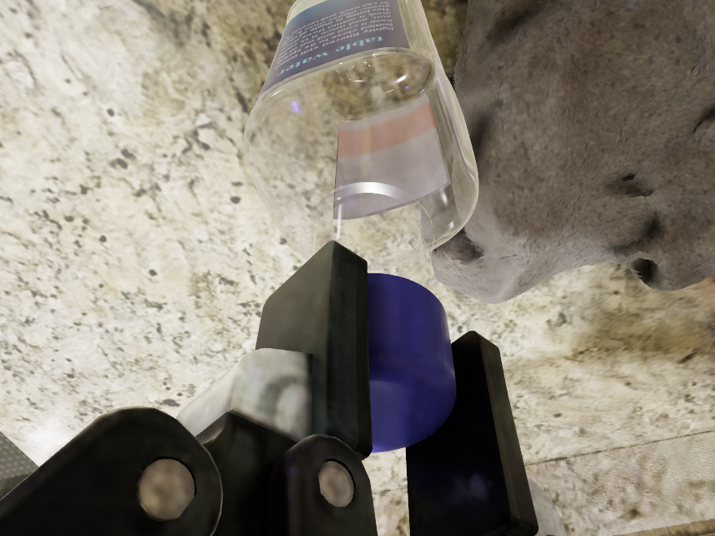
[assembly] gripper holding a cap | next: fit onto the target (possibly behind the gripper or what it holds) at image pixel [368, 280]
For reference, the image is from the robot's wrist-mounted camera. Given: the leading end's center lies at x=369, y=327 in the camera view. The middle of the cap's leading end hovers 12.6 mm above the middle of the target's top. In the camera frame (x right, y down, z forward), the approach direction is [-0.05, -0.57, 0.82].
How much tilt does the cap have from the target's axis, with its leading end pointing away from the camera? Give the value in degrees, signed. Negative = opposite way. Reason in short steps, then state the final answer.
If it were straight, the cap would be seen about 45° from end-on
It's seen about 49° from end-on
Its rear end leans 49 - 45 = 4° away from the camera, so its leading end points towards the camera
=> -4

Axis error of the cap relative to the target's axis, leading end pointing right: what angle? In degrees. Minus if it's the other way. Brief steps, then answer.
Leading end at x=369, y=327
20 mm back along its center line: x=371, y=416
If it were straight, that would be at x=371, y=411
The difference has a component of 0.1 px right
At about 5.81 px/mm, that's 0.1 / 5.81 = 0.0 mm
Its rear end leans asin(0.0 / 20) = 0° that way
=> 0

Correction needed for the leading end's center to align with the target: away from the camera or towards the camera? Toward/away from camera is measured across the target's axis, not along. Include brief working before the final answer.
Leading end at x=369, y=327, target at x=368, y=280
Gap along the axis ≈ 12.6 mm
Pushed straight on, it lands at x=368, y=286
Its miss has a component of 6.6 px away from the camera
Scale that way ≈ 3.51 px/mm
Offset = 6.6 / 3.51 = 1.9 mm
=> towards

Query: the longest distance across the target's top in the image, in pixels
118 px

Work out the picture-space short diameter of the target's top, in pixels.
90 px

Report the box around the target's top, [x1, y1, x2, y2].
[309, 232, 426, 322]

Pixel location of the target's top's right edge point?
x=427, y=278

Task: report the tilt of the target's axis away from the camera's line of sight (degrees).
40°

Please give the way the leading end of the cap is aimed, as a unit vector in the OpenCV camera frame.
[-0.05, -0.63, 0.77]

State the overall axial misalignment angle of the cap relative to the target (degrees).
5°
